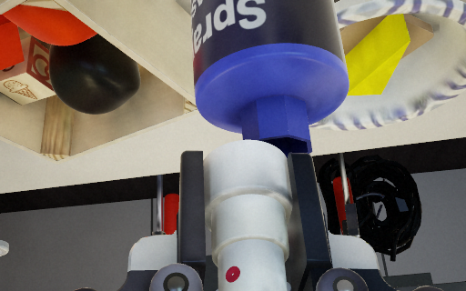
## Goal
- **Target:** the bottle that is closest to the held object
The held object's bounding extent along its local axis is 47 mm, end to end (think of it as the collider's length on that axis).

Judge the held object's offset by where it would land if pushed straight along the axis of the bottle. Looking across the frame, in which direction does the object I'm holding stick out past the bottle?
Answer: To the left.

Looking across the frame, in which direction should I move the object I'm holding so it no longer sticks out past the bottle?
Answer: To the right.

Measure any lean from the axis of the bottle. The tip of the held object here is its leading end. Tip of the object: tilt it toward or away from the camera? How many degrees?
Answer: Toward, 16°

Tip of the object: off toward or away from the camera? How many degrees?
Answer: Away, 16°

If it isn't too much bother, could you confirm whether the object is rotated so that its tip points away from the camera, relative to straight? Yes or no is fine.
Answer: Yes
